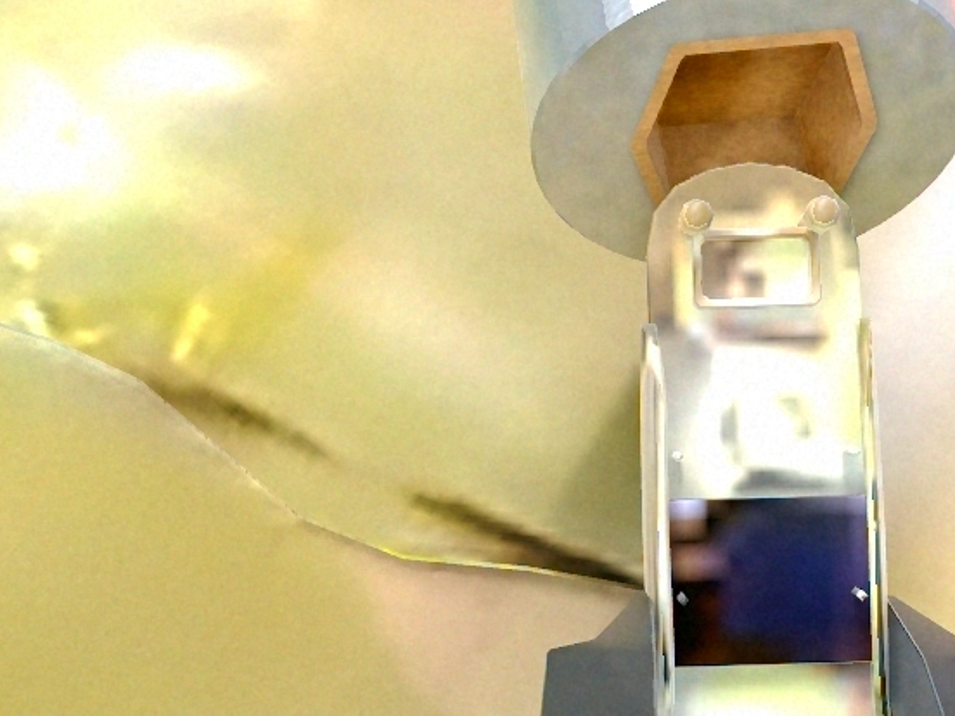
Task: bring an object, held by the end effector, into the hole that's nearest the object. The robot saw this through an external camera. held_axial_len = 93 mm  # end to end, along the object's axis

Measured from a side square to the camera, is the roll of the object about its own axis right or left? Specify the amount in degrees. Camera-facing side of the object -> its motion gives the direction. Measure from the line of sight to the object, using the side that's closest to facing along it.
5 deg right

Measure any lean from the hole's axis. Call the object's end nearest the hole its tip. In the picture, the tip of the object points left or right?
right

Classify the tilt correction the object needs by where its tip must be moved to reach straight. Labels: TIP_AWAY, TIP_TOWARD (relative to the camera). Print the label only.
TIP_AWAY

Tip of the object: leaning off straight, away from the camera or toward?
Toward

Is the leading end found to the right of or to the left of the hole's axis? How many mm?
2 mm left

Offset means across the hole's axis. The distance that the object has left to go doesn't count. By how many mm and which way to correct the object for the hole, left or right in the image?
2 mm right

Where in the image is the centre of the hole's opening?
(754, 135)

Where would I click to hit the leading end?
(748, 162)

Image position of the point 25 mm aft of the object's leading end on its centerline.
(755, 349)

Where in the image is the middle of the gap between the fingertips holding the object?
(764, 611)

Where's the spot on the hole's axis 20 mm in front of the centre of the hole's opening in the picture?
(780, 251)

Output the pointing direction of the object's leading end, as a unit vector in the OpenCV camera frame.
[-0.03, -0.99, 0.12]

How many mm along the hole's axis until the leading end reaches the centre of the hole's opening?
3 mm

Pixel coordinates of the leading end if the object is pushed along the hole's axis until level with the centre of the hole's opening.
(744, 143)

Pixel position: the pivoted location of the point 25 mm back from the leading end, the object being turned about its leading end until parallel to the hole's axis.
(781, 312)

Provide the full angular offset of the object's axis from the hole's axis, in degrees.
33
